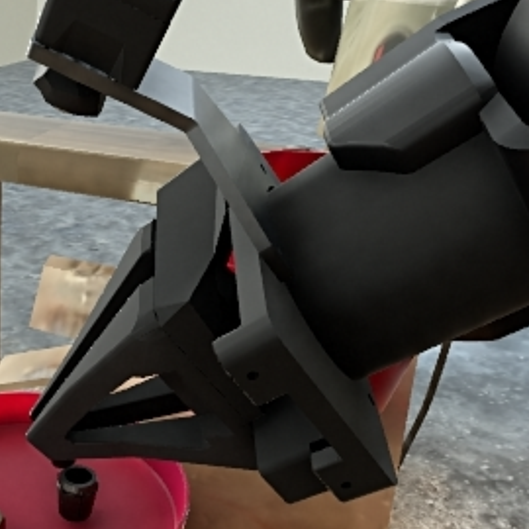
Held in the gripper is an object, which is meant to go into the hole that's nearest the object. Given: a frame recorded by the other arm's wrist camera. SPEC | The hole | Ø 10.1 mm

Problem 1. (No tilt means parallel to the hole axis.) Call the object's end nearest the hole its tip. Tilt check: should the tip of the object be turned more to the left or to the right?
left

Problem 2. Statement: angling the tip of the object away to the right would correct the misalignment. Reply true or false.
false

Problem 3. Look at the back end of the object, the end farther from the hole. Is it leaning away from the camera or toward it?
Toward it

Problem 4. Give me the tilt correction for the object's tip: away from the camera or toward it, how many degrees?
Toward the camera, 11°

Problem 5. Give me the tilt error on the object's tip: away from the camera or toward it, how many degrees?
Away from the camera, 11°

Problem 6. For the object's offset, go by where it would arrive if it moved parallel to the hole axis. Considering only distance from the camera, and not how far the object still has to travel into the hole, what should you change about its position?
Move it closer to the camera

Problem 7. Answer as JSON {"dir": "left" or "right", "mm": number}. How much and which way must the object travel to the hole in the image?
{"dir": "right", "mm": 6.0}
